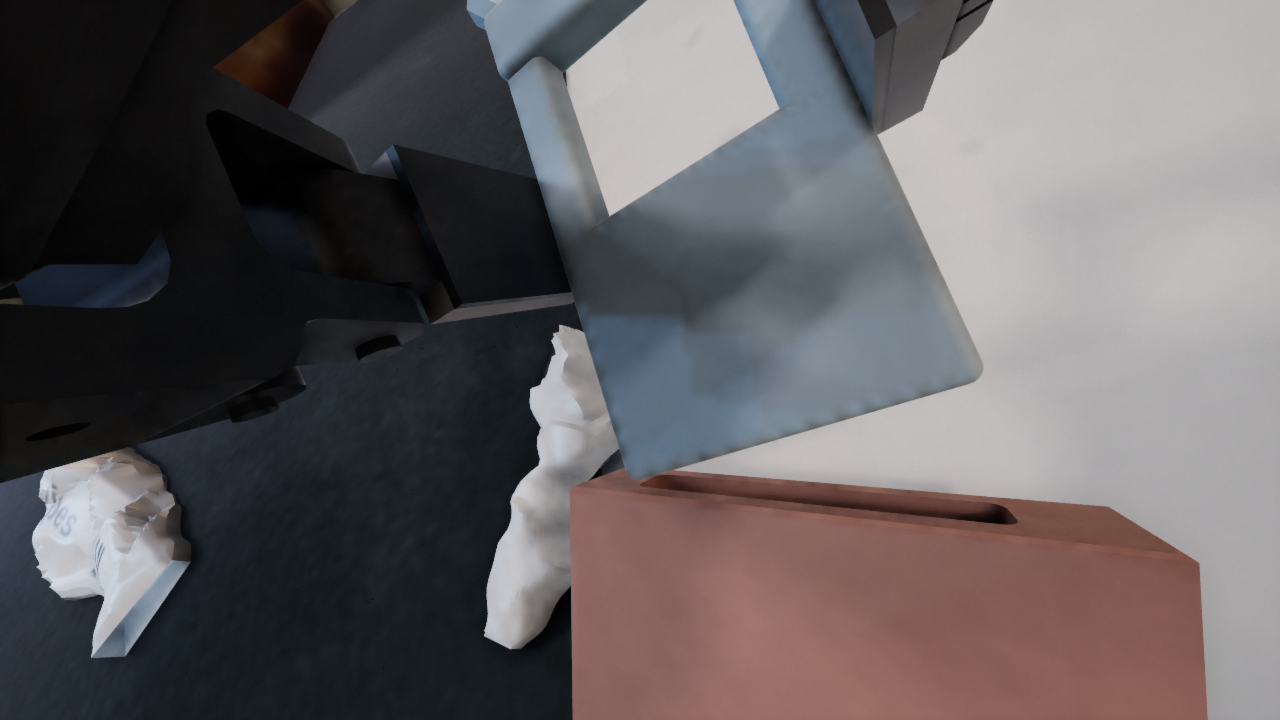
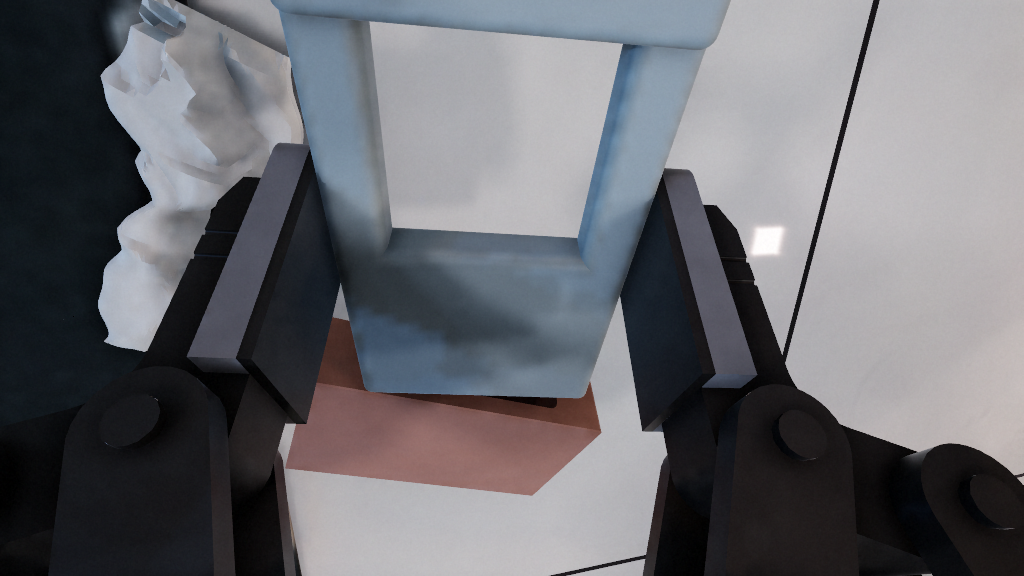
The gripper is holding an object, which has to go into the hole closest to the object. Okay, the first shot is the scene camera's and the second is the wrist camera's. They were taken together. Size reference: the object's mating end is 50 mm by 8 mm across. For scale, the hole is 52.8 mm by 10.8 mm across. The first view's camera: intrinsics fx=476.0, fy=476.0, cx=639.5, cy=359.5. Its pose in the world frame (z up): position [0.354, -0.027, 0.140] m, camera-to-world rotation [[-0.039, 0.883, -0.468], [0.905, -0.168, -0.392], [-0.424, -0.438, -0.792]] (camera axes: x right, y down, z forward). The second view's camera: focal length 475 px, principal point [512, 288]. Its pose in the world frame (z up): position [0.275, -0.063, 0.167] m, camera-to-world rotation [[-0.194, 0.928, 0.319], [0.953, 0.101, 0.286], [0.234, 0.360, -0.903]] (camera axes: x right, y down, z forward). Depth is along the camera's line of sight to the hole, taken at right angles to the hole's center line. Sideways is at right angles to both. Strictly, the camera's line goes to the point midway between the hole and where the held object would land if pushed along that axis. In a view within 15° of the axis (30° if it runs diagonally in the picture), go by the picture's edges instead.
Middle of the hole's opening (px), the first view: [800, 494]
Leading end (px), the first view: [782, 437]
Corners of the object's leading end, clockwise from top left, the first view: [625, 484], [649, 474], [982, 376], [991, 378]
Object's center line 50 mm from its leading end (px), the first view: [670, 134]
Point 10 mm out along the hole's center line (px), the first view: [799, 429]
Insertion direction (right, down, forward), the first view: [0.02, 1.00, -0.03]
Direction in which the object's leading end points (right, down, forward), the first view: [0.30, 0.94, -0.18]
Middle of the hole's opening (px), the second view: [465, 374]
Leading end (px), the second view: [477, 383]
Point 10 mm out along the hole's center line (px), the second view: [479, 352]
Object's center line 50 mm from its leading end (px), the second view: [488, 202]
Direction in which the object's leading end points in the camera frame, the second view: [-0.09, 0.71, 0.70]
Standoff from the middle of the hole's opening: 10 mm
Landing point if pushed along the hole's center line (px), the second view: [462, 405]
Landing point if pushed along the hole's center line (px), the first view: [784, 508]

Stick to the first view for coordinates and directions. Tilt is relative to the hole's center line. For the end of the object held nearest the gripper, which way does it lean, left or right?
left

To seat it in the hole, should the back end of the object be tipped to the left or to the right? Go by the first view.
right

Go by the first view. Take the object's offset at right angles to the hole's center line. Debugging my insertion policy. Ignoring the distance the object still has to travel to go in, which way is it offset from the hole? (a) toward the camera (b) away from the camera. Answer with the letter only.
a

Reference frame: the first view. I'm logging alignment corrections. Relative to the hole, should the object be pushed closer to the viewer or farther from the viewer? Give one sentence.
It should be pushed farther from the viewer.

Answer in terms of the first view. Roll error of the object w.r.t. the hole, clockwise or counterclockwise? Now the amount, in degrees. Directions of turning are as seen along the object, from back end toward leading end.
Clockwise, 3°

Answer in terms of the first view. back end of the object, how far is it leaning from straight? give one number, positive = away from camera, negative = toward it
+4°

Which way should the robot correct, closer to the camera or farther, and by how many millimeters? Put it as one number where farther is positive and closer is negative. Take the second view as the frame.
+9 mm
